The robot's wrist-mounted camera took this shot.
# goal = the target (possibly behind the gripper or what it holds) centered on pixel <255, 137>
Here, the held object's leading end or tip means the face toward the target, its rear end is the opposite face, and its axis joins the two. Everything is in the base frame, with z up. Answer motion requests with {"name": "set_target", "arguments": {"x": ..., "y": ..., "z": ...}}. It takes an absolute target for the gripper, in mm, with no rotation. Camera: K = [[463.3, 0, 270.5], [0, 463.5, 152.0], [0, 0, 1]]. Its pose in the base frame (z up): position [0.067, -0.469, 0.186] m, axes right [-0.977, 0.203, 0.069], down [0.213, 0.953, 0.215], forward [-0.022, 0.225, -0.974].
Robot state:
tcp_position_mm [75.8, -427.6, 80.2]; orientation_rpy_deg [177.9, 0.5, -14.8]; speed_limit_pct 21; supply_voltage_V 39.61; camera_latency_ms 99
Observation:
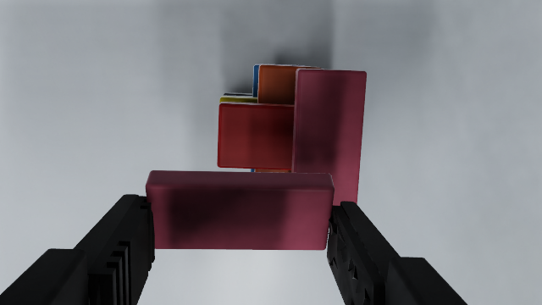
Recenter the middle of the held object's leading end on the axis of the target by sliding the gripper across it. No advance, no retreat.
{"name": "set_target", "arguments": {"x": 68.9, "y": -437.7, "z": 80.2}}
